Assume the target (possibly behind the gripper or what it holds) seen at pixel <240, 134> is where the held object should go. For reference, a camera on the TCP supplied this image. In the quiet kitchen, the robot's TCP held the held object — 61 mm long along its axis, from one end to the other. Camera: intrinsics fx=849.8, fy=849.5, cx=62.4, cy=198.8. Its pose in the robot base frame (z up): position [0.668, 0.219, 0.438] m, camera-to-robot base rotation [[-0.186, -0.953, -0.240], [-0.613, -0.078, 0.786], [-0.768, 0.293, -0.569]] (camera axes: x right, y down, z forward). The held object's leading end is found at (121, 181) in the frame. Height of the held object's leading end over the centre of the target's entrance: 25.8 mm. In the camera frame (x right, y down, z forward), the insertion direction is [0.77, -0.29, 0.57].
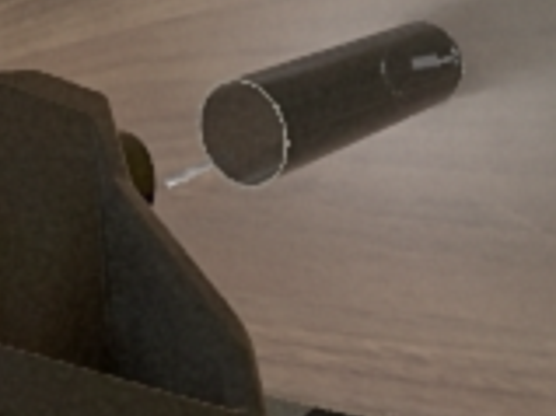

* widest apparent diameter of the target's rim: 107 px
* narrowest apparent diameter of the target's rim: 80 px
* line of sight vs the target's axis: 42.8°
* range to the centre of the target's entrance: 14.6 cm
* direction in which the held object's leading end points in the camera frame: [0.80, -0.05, 0.59]
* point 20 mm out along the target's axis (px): (155, 167)
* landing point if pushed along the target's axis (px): (232, 138)
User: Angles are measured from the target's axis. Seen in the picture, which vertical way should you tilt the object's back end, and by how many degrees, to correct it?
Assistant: Down, 13.9°
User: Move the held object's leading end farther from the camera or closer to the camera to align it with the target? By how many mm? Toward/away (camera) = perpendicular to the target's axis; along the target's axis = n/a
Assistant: closer, 1.9 mm
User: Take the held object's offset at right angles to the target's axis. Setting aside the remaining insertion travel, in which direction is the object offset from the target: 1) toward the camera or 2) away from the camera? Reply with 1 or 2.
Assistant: 2
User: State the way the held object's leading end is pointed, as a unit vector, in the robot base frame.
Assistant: [-0.25, -0.02, -0.97]
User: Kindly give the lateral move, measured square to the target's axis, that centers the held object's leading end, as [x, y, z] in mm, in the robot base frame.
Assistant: [0.8, -1.7, 0.0]
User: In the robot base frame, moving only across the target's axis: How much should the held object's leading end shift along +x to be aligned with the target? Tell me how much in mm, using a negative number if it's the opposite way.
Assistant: 0.8
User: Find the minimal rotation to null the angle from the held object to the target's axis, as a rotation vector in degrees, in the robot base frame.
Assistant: [1, -14, 0]
